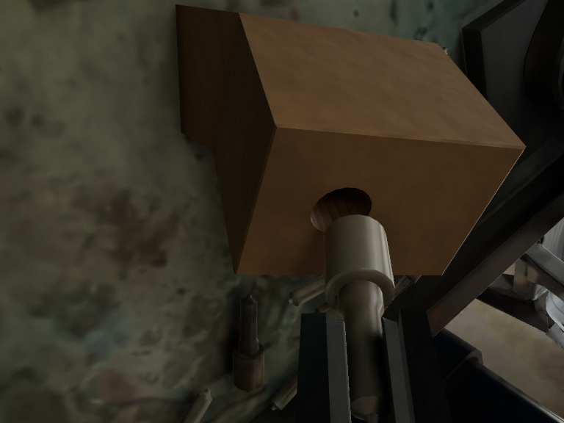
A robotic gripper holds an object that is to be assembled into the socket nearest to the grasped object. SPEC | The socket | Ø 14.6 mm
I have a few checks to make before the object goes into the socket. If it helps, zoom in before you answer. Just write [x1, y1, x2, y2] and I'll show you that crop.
[210, 113, 520, 423]
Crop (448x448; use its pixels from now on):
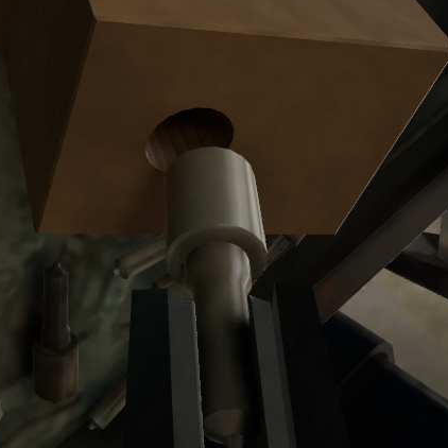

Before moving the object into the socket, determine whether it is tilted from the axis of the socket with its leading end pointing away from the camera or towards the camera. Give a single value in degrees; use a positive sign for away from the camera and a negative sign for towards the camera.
11
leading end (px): [208, 180]
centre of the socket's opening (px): [189, 142]
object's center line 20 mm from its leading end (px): [217, 278]
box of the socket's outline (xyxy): [145, 107, 233, 173]
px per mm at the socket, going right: 6.2
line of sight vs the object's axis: 41 degrees
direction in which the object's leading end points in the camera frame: [0.04, -0.61, 0.79]

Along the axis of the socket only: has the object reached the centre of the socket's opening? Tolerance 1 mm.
no
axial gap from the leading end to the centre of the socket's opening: 8.6 mm
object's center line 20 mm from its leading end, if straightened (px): [251, 286]
